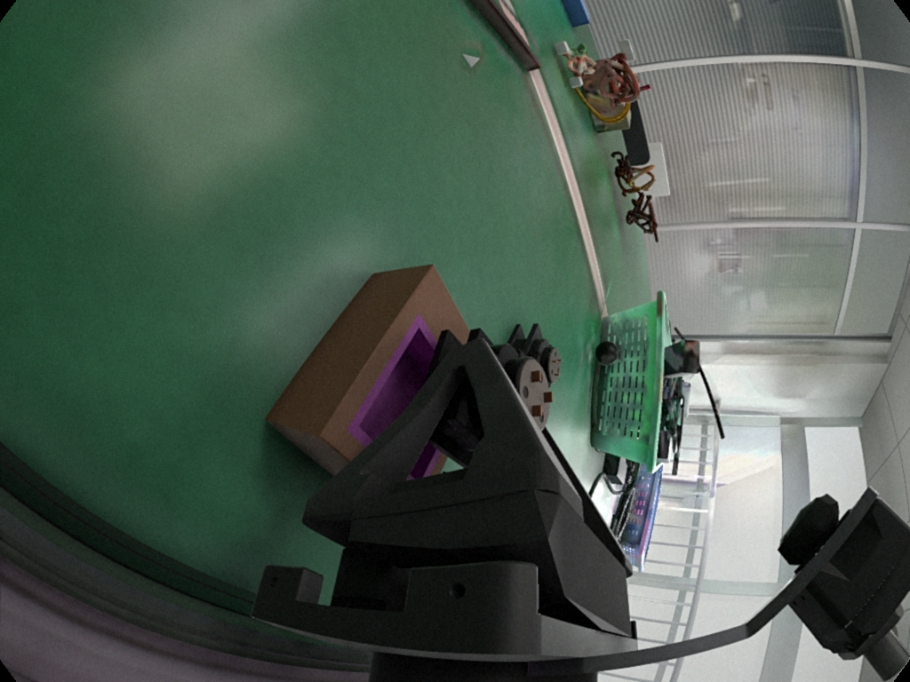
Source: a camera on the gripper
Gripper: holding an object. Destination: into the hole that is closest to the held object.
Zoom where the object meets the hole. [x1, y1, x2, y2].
[280, 250, 590, 560]
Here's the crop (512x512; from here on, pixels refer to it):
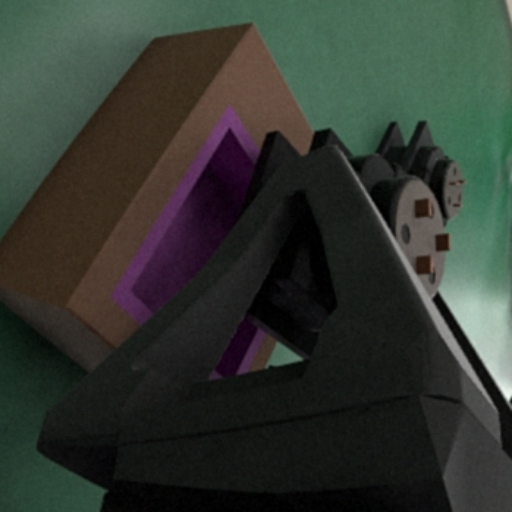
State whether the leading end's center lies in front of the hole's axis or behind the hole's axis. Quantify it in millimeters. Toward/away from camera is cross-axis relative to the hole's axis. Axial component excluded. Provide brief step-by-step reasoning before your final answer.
Leading end at (289,252), hole at (229,260)
Gap along the axis ≈ 9.4 mm
Pushed straight in, it lands at (258,248)
Its miss has a component of 27.4 px away from the viewer
Scale that way ≈ 2.47 px/mm
Offset = 27.4 / 2.47 = 11.1 mm
=> 11.1 mm behind
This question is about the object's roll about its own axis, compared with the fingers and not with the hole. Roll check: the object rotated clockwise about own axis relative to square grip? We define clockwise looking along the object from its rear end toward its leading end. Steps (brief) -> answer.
Across its leading end, its midline runs from (266,334) to (309,179)
Square in the fingers, that would run from (260,329) to (314,184)
So it's rolled about 6° anticlockwise
=> No
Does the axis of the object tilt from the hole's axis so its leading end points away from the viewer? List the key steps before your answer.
If it were straight, the object would be seen about 57° from end-on
It's seen about 54° from end-on
Its rear end leans 57 - 54 = 3° toward the viewer, so its leading end points away from the viewer
=> Yes
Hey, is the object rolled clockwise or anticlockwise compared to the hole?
Anticlockwise
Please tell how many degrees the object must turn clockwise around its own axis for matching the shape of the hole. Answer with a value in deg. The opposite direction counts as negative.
+6
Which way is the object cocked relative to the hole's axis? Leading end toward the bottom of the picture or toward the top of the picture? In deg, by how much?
9 degrees down
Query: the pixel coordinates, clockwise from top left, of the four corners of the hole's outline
(229,126), (302,237), (231,385), (130,291)
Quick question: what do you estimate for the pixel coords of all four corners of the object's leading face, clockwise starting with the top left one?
(265,131), (347,220), (312,366), (210,294)
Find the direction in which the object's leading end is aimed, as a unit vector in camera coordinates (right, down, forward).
[-0.80, 0.16, 0.57]
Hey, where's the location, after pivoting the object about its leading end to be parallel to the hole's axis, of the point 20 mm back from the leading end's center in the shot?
(362,260)
